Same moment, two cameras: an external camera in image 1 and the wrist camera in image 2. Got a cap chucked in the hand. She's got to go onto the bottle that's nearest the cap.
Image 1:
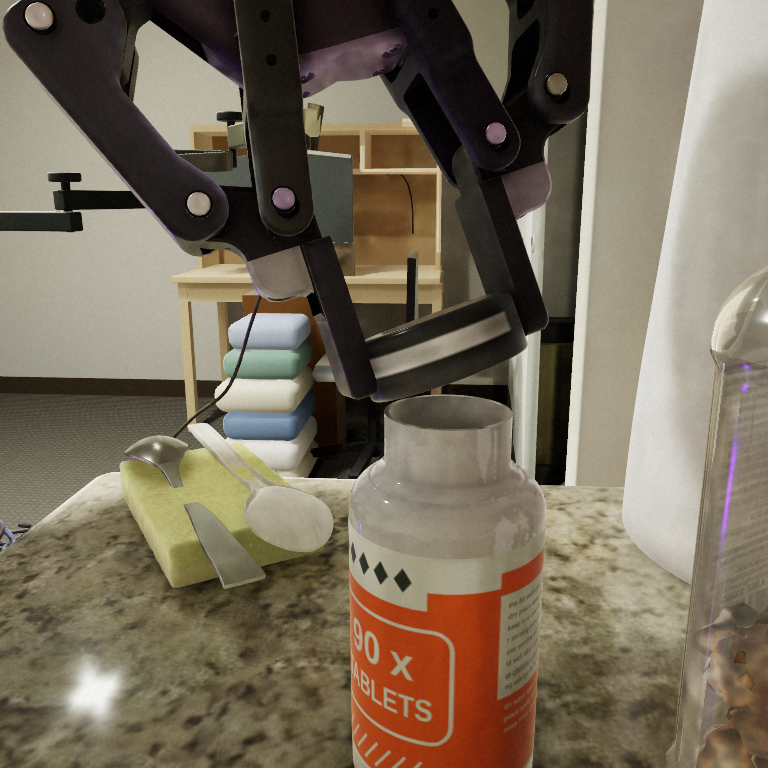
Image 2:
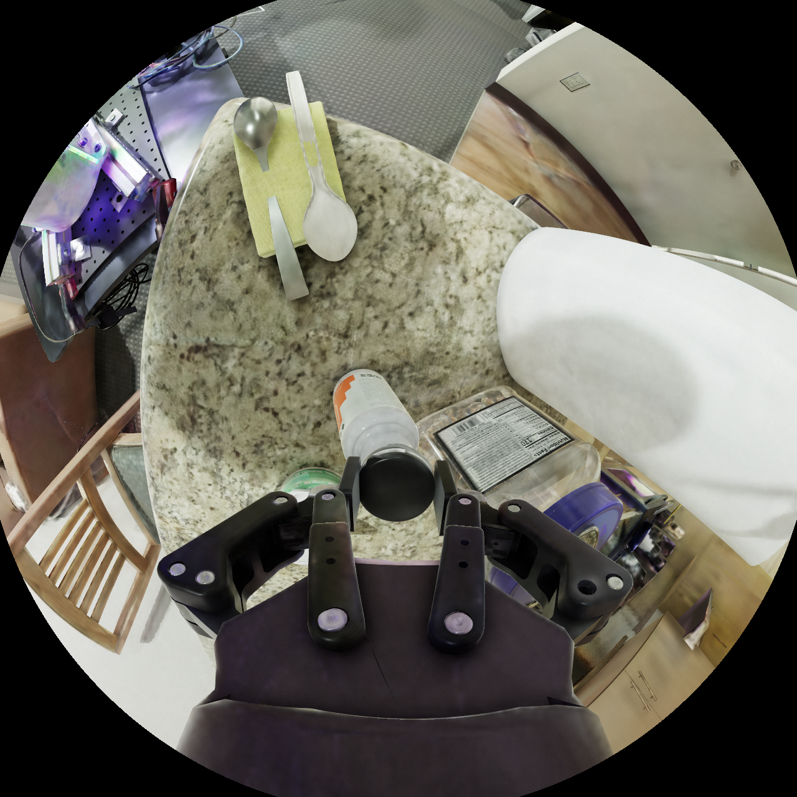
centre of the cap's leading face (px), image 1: [449, 373]
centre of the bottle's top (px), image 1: [447, 411]
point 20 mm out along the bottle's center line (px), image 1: [449, 331]
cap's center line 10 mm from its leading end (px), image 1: [435, 334]
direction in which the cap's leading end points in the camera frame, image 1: [0.34, 0.93, 0.09]
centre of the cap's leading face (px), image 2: [396, 478]
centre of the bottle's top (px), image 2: [391, 466]
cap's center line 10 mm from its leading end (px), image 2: [395, 487]
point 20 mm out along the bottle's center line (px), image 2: [401, 489]
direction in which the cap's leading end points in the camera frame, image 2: [0.02, -0.20, 0.98]
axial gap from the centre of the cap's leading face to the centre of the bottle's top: 10 mm
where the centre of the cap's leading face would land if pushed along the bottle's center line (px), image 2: [391, 467]
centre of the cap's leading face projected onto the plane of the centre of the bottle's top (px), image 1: [448, 411]
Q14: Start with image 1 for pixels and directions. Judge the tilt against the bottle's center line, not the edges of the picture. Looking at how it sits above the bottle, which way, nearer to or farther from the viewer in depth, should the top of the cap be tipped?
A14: Toward the viewer
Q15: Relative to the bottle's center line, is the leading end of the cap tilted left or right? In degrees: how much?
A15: right, 21 degrees
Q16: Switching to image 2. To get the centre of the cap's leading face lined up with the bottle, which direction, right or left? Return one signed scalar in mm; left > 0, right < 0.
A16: 0
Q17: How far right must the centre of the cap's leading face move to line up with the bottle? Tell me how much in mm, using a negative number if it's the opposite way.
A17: 0
